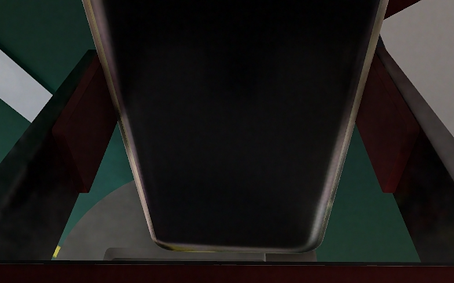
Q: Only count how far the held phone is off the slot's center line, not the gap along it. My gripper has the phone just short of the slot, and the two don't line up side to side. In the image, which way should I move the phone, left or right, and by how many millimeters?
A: Left, 29 mm
